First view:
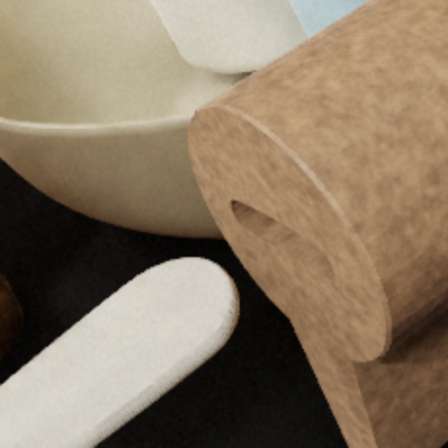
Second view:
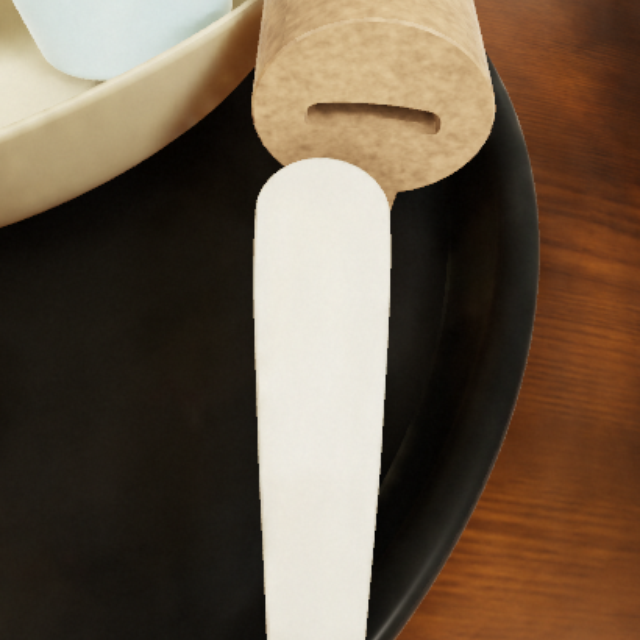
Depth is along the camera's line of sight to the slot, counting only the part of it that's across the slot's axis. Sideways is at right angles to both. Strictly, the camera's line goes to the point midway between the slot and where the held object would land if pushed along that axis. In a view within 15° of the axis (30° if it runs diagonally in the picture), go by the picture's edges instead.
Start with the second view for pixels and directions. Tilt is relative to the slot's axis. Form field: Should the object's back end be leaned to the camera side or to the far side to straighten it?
The back end should be leaned 6° to the camera side.
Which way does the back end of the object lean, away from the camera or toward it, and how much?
Away from the camera, 6 degrees.
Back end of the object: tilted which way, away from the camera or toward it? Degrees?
Away from the camera, 6°
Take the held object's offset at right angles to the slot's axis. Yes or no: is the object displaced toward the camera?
No
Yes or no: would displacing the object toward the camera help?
Yes
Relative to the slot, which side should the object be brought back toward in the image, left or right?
Right
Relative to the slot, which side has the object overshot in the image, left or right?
Left
